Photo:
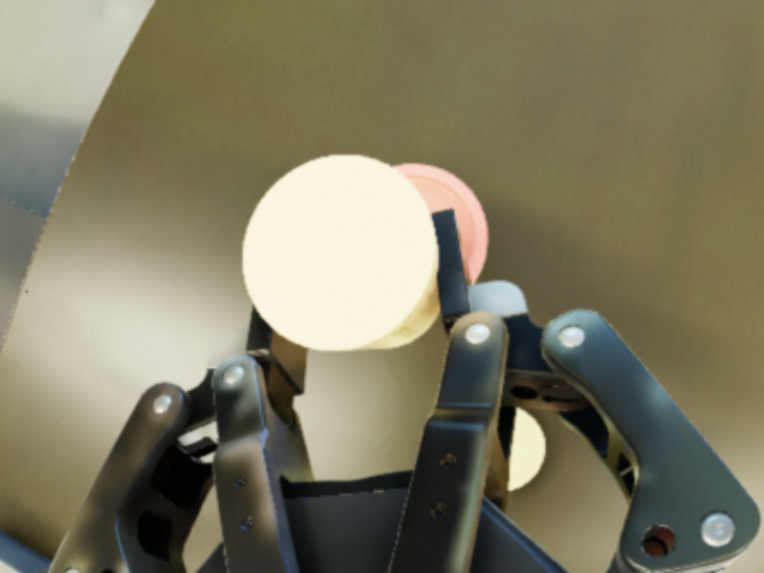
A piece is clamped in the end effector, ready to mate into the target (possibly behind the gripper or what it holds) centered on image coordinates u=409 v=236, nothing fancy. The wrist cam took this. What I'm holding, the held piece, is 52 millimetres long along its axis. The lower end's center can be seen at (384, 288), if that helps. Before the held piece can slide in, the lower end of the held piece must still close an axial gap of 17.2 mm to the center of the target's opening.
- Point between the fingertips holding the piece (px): (366, 249)
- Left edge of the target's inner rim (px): (344, 238)
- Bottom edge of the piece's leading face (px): (384, 348)
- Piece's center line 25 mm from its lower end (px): (364, 272)
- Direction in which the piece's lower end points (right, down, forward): [0.21, 0.35, 0.91]
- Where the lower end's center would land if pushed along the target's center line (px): (392, 295)
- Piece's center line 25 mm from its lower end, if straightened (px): (371, 275)
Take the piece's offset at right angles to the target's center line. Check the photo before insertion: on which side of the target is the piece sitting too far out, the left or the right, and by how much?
The left, 6 mm
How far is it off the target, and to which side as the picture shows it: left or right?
6 mm to the left
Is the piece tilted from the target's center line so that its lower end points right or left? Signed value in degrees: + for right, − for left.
5
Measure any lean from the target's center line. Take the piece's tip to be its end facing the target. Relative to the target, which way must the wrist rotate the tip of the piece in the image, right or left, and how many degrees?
Left, 5 degrees
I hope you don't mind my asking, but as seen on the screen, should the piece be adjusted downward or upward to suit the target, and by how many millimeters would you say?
Upward, 21 mm
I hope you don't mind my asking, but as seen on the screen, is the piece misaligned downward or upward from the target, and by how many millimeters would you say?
Downward, 21 mm
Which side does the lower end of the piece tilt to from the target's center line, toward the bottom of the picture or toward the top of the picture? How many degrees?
2° down
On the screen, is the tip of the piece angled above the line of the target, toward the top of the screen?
No
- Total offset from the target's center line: 2.2 cm
